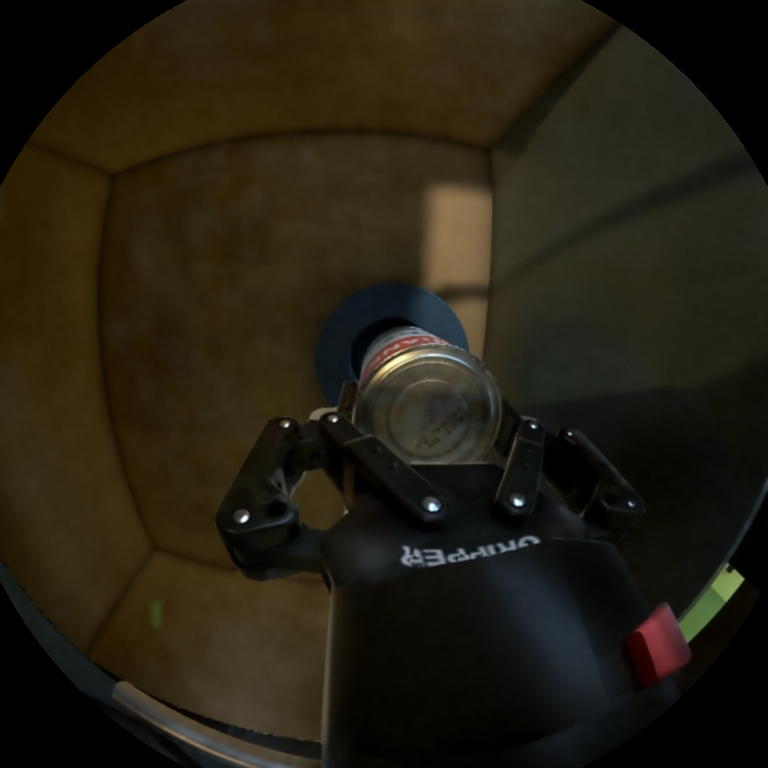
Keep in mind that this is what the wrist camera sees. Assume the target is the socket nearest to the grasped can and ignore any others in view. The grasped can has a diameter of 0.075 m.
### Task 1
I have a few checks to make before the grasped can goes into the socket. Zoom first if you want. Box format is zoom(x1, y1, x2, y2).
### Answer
zoom(310, 270, 490, 450)
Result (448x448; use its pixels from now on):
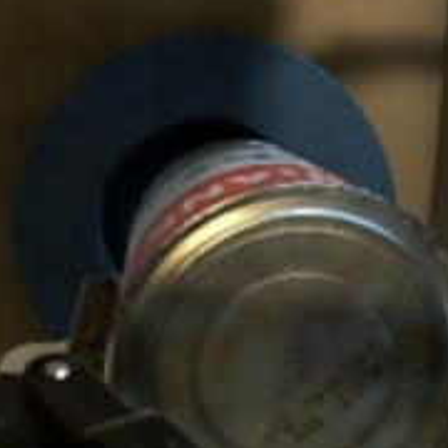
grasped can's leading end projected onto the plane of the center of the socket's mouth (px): (238,250)
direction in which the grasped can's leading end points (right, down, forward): [-0.03, -0.26, 0.97]
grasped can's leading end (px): (240,252)
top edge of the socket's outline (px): (209,117)
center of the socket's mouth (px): (209,230)
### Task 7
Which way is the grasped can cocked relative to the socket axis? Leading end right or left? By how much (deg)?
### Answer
right, 2 degrees
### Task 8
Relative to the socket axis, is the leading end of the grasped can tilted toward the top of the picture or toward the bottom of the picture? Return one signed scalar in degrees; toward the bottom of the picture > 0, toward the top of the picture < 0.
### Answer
0
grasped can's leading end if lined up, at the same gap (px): (210,232)
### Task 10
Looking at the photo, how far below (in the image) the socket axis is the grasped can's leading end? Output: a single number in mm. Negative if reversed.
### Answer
6.9
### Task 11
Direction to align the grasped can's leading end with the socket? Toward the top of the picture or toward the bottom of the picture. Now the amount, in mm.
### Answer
up, 6.9 mm
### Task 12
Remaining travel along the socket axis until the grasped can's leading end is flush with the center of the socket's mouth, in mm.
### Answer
Can't tell exactly when looking along the axis: probably 0 to 11 mm. A look from the side would settle it.
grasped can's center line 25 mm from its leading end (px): (248,270)
